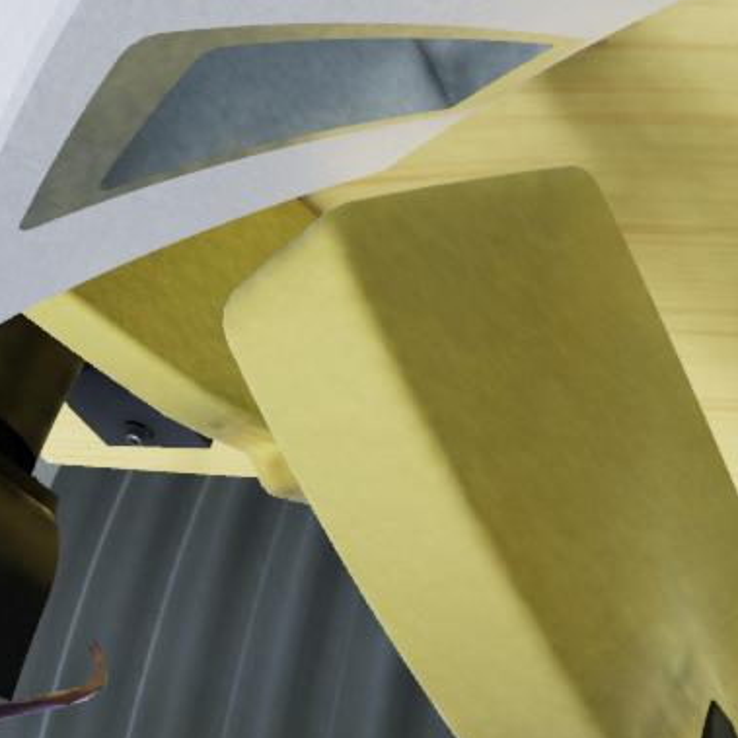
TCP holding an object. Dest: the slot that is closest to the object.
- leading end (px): (436, 207)

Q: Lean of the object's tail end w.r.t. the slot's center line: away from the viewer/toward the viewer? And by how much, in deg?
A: toward, 5 degrees
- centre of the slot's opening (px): (374, 87)

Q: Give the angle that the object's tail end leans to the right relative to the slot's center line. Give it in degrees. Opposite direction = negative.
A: -1

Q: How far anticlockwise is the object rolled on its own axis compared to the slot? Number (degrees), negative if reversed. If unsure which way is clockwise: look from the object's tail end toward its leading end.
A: -1
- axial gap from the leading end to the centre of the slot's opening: 20.6 mm
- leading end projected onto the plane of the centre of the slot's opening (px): (382, 103)
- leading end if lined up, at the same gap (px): (433, 202)

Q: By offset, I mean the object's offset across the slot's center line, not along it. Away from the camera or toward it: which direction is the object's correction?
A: Toward the camera.

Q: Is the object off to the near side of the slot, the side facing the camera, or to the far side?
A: far
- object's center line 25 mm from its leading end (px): (502, 340)
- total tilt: 5 degrees
